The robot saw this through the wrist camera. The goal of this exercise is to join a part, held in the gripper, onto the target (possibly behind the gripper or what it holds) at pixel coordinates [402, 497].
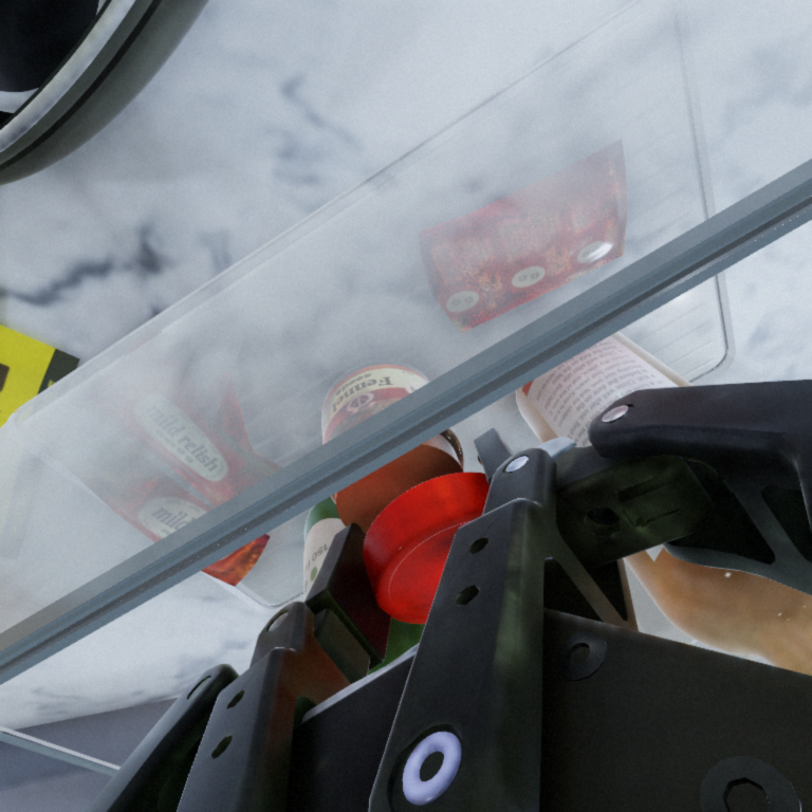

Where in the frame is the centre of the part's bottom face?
(442, 533)
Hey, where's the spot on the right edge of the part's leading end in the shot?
(516, 502)
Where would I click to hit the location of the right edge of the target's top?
(466, 477)
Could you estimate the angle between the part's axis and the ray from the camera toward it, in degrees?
55
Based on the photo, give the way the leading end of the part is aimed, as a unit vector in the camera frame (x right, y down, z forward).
[-0.30, -0.56, 0.77]
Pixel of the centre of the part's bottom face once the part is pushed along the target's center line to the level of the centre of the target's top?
(428, 491)
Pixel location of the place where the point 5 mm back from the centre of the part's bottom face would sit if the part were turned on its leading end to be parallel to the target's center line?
(447, 547)
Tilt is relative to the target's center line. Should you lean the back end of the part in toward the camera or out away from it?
toward
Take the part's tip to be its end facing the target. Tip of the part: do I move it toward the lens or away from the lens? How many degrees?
Away from the lens, 5°
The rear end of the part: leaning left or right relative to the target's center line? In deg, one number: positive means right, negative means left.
6
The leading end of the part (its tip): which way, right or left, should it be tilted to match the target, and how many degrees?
Right, 6°
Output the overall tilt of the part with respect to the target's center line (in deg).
8
